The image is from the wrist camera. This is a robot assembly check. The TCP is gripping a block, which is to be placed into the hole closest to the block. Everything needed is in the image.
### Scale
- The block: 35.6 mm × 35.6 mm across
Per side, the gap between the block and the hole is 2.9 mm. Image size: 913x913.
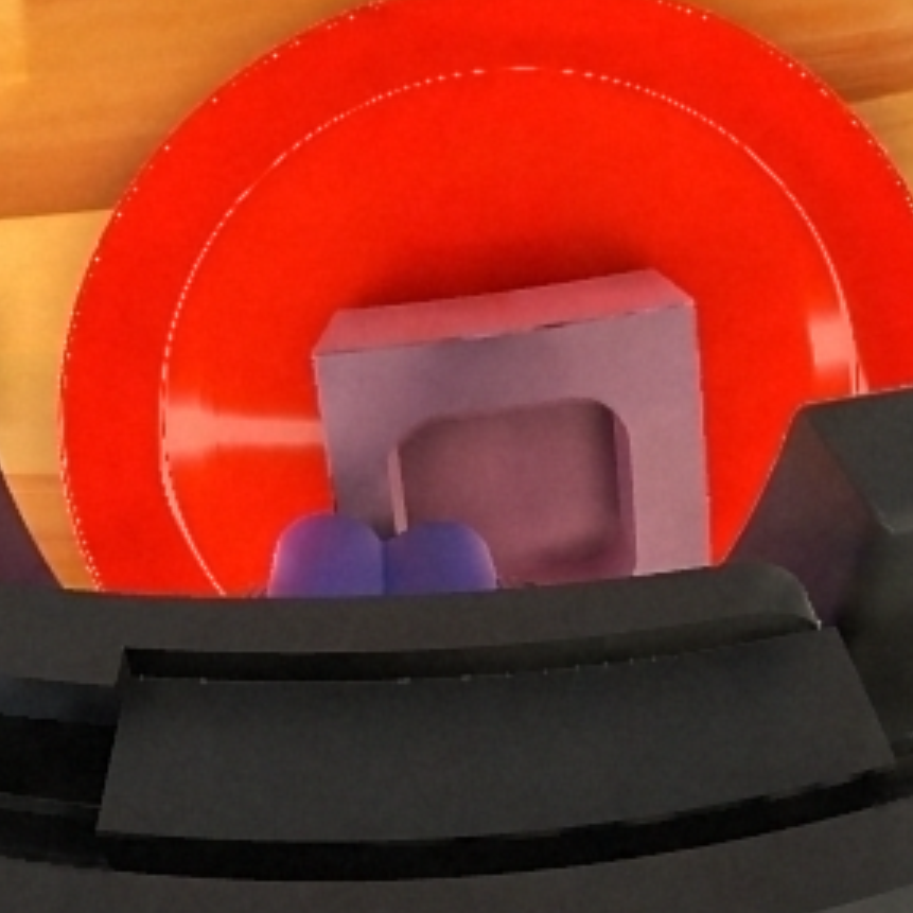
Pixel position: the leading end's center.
(377, 609)
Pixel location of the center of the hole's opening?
(515, 517)
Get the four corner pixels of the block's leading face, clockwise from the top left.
(280, 505), (496, 521), (468, 700), (263, 686)
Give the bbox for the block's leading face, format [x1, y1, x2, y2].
[263, 505, 496, 700]
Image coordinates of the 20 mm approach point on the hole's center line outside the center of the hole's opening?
(522, 565)
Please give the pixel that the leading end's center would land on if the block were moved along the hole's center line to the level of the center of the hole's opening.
(381, 585)
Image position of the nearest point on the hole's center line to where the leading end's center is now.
(518, 539)
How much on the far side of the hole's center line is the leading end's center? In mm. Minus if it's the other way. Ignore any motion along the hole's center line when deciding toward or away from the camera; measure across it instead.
14
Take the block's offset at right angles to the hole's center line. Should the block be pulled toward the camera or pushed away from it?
pulled
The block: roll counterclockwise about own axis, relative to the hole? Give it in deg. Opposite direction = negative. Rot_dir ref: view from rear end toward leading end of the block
-13
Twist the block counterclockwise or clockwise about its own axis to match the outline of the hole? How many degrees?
Counterclockwise, 13°
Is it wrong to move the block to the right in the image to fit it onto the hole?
No
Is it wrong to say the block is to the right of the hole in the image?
Yes
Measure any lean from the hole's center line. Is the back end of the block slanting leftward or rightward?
It slants rightward.
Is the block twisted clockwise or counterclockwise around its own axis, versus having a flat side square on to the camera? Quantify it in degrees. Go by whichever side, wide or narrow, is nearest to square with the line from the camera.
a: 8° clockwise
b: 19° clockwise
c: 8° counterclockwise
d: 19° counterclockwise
a
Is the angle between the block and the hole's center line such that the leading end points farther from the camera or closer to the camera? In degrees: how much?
Farther, 2°
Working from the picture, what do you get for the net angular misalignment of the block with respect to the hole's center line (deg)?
6°
